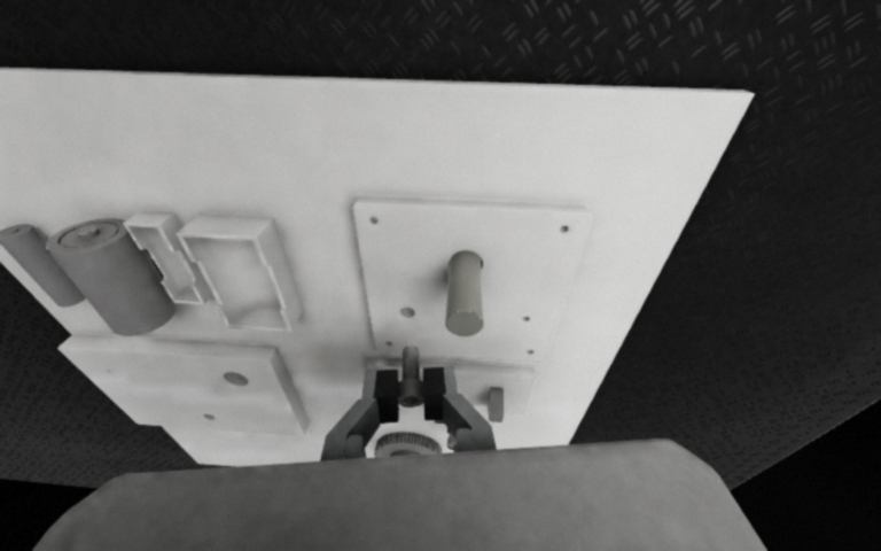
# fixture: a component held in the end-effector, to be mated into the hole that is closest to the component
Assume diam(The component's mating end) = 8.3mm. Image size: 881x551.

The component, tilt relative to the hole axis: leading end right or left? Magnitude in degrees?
8.0° left
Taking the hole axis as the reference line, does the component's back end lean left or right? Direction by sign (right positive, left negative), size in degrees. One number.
8.0
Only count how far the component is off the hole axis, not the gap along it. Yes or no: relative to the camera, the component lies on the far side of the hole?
No
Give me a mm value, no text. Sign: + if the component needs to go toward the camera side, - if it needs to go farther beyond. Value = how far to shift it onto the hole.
-3
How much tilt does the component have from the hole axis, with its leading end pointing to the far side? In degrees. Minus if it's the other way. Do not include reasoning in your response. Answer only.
-1.0
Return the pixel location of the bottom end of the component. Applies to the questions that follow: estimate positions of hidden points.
(410, 350)
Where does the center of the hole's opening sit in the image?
(407, 312)
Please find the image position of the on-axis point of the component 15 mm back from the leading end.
(411, 375)
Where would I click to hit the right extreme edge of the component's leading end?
(418, 350)
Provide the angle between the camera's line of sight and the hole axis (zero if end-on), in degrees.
45.8
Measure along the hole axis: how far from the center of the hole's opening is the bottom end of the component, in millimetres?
29 mm
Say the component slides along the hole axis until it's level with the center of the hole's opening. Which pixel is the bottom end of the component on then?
(417, 311)
